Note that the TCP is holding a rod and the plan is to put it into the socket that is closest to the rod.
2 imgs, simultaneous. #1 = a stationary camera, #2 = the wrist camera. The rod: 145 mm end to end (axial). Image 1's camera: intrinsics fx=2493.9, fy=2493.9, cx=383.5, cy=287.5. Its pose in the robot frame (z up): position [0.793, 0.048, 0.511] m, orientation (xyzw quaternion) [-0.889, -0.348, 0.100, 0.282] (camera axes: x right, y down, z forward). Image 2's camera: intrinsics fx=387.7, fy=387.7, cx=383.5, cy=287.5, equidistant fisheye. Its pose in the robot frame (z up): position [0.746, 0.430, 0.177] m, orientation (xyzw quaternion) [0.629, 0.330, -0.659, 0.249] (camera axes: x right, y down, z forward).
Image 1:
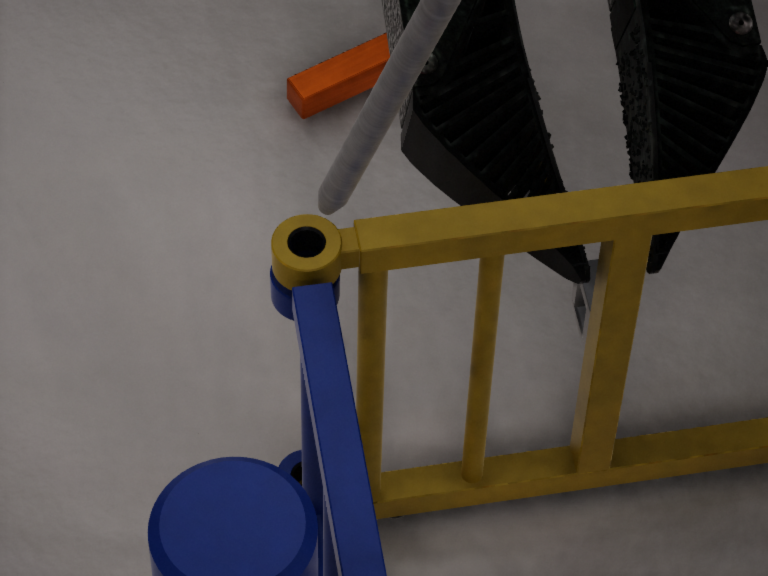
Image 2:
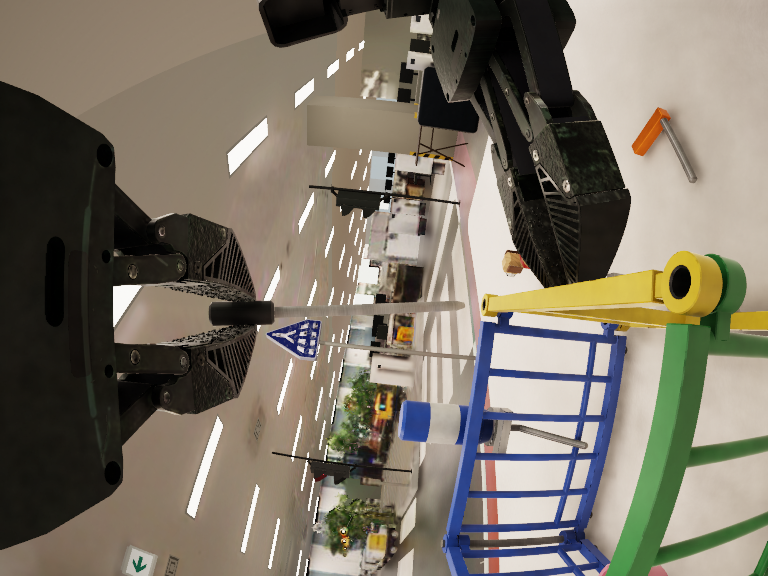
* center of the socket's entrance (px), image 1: (306, 241)
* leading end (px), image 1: (326, 207)
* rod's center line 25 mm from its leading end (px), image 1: (362, 142)
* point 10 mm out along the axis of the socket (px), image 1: (306, 211)
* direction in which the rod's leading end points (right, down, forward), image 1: [-0.28, 0.45, 0.85]
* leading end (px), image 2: (463, 305)
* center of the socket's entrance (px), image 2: (484, 304)
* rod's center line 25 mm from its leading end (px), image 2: (425, 307)
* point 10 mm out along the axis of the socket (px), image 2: (468, 302)
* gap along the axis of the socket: 13.5 mm
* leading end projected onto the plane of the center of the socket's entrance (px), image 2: (485, 307)
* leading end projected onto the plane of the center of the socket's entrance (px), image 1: (326, 248)

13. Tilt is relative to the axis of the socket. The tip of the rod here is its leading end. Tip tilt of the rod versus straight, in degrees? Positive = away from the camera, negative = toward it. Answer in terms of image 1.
+7.1°

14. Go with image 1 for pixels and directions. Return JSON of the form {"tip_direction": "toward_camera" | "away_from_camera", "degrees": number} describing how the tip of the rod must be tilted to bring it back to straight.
{"tip_direction": "toward_camera", "degrees": 7.1}

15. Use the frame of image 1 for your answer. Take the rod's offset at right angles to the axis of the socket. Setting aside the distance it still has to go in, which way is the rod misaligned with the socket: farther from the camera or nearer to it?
Nearer

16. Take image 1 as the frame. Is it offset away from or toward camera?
Toward

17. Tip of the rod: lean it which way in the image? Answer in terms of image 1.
Right

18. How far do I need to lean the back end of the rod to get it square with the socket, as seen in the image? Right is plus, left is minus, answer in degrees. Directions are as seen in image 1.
-15.2°

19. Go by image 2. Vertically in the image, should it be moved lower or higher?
Higher

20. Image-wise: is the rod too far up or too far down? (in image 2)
Too far down
